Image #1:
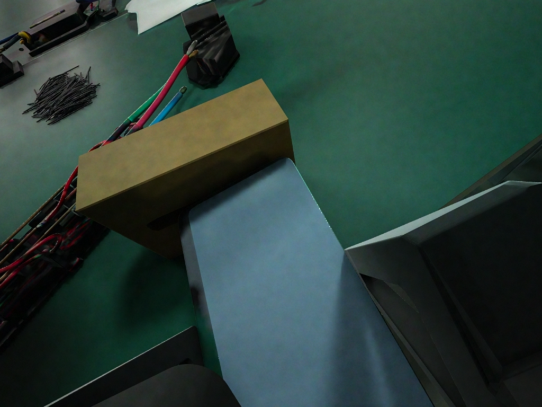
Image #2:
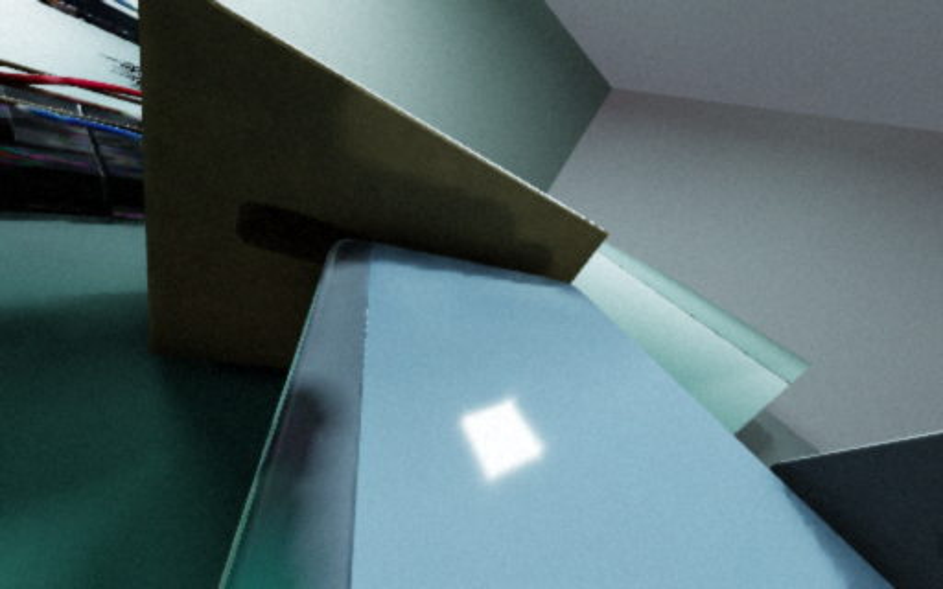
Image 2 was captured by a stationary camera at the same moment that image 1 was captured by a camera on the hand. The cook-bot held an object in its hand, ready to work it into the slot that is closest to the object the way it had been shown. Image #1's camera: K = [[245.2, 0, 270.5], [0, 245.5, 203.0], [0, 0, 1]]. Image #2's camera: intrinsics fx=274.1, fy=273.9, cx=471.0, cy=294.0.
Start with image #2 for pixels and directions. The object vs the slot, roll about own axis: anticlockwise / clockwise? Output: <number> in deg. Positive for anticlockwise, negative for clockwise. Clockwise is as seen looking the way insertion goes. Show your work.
Across its leading end, its midline runs from [347, 246] to [554, 286]
Matched to the slot, that would run from [351, 228] to [547, 297]
So it's rolled about 8° anticlockwise
So: 8
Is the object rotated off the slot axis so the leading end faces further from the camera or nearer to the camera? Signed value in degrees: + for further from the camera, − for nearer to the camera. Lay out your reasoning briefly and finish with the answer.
Leading end at [467, 269]
50 mm back along its center line: [541, 410]
If it were straight, that would be at [540, 413]
The difference has a component of 2.2 px nearer to the camera
At about 2.81 px/mm, that's 2.2 / 2.81 = 0.8 mm
Its back end leans asin(0.8 / 50) = 1° that way, so its leading end points further from the camera
So: 1
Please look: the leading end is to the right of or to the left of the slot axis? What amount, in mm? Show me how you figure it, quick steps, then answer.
Leading end at [467, 269], slot at [407, 270]
Gap along the axis ≈ 0.5 mm
Pushed straight in, it lands at [467, 268]
Its miss has a component of 57.2 px to the right
Scale that way ≈ 3.26 px/mm
Offset = 57.2 / 3.26 = 17.5 mm
So: right, 17.5 mm
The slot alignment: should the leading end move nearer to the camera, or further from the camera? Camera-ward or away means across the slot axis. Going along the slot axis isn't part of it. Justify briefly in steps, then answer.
Image #2: leading end at [467, 269], slot at [407, 270]
Image #1: leading end at [231, 185], slot at [209, 202]
Let g be the gap along the axis, d the offset away from image #2's camera, and s the offset to the right in image #2
s ≈ 17.5 mm
In image #2 it looks 2.4 mm out along the axis: 0.51 g + 0.84 d - 0.18 s = 2.4
In image #1 it looks -5.9 mm out along the axis: 0.81 g + 0.34 d - 0.48 s = -5.9
Solving: g = 0.4 mm, d = 6.4 mm
So: nearer
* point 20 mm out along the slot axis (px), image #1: [217, 228]
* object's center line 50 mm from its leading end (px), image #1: [258, 259]
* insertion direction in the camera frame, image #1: [-0.36, -0.78, 0.51]
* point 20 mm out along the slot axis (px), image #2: [414, 311]
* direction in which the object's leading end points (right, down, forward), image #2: [-0.26, -0.56, 0.79]
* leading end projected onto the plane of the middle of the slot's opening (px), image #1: [231, 185]
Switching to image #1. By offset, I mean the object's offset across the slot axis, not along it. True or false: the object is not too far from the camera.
True
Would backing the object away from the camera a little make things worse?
No
